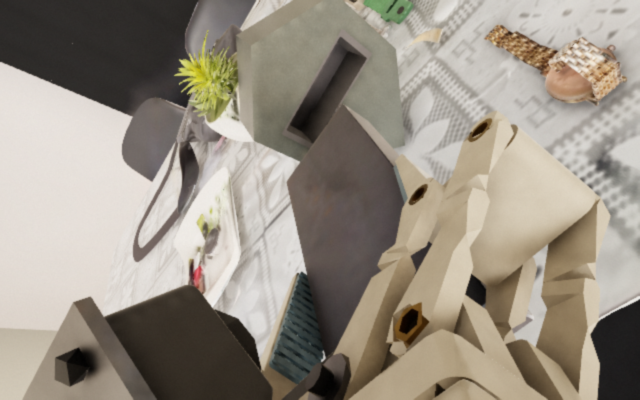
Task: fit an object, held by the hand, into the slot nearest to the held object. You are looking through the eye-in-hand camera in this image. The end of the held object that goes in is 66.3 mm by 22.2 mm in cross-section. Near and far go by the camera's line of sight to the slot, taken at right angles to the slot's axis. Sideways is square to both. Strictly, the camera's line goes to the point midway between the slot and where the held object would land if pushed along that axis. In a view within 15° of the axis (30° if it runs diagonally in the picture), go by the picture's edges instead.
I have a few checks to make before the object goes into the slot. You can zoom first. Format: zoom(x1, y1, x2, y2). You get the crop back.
zoom(170, 0, 510, 340)
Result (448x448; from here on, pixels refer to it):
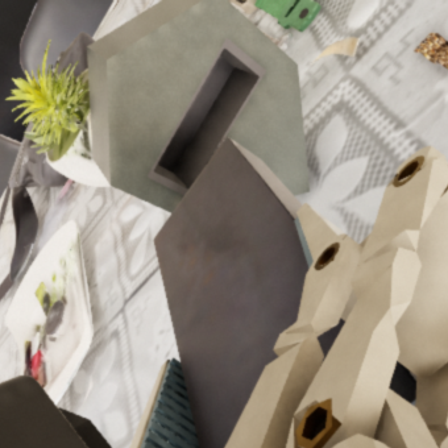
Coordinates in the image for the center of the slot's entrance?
[206, 124]
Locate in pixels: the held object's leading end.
[204, 200]
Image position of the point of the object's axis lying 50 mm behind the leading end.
[229, 254]
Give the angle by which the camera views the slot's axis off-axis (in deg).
30°
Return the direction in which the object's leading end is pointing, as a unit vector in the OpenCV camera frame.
[-0.20, -0.57, 0.80]
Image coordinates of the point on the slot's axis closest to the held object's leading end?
[229, 140]
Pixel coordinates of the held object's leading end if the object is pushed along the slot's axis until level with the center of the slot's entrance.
[184, 180]
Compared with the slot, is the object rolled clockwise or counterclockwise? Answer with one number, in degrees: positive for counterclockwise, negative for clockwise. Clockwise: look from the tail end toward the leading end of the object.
0
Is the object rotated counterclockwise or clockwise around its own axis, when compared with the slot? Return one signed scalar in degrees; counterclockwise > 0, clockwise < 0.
0
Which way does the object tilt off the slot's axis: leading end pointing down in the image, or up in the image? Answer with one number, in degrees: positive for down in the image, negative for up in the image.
-9
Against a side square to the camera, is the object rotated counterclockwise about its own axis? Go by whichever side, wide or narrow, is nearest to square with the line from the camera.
yes
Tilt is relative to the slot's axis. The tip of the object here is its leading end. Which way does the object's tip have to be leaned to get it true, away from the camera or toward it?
Toward
